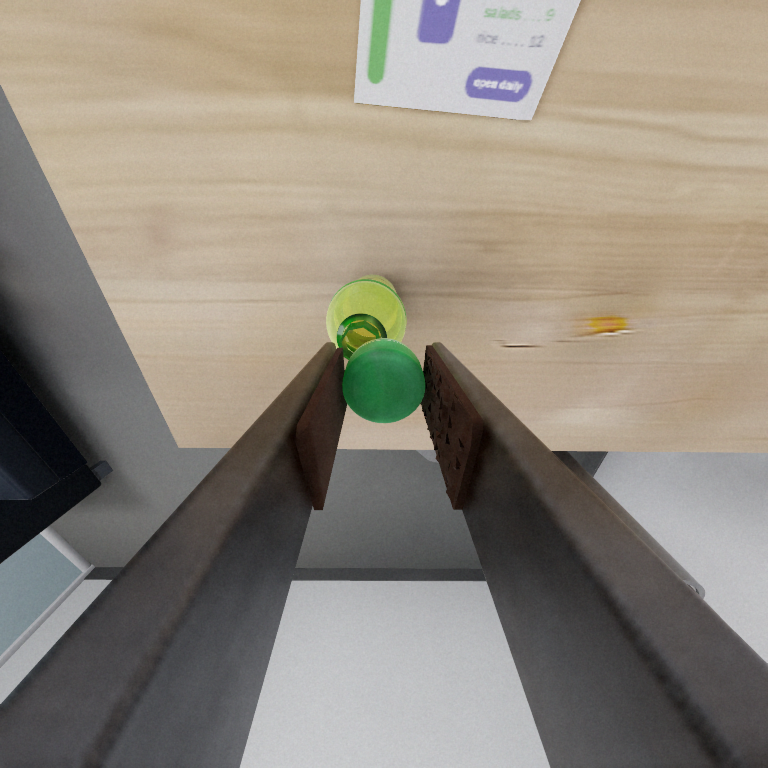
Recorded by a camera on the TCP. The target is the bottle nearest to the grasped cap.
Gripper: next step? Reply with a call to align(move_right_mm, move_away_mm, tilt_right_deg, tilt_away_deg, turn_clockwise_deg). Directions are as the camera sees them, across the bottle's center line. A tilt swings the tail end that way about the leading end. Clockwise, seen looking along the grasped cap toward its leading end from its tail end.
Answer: align(-13.0, 5.2, 0, 1, 0)
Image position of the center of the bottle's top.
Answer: (360, 345)
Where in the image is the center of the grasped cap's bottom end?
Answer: (383, 373)
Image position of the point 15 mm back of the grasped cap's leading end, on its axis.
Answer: (383, 390)
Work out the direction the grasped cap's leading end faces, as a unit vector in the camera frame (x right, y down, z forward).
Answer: [-0.01, -0.44, 0.90]
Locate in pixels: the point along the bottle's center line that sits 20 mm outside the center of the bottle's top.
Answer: (356, 358)
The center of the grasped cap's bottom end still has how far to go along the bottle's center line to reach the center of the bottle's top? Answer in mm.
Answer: 45.4 mm
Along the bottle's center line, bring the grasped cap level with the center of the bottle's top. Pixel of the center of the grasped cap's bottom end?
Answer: (383, 341)
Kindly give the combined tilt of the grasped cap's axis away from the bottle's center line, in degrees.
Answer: 1°
